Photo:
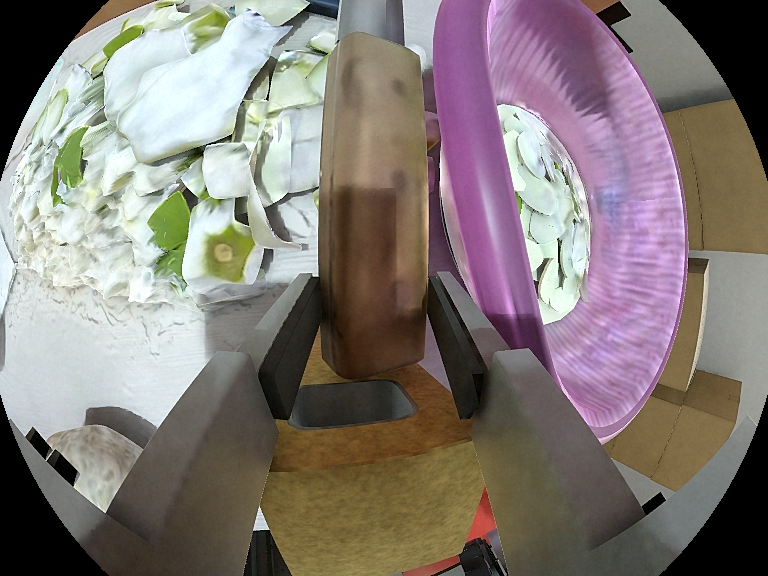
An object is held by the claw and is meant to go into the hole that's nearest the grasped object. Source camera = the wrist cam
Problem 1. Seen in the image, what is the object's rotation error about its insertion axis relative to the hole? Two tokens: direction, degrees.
anticlockwise 15
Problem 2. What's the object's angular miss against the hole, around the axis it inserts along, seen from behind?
15 degrees counterclockwise
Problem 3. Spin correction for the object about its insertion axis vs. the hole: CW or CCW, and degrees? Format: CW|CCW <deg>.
CW 15
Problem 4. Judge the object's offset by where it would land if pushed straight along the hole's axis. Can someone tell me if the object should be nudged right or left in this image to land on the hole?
It should be nudged left.
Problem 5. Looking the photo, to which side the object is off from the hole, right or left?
Right
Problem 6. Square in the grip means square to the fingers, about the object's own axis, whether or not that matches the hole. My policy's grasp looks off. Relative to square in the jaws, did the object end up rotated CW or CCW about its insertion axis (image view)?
CCW
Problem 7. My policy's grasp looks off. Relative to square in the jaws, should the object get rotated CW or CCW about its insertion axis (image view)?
CW
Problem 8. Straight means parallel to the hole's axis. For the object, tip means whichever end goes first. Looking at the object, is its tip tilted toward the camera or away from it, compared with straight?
away
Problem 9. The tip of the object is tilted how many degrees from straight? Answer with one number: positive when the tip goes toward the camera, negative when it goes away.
-3°
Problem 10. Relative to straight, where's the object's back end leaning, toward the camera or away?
It's leaning toward the camera.
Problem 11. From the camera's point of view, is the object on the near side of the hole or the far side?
The far side.
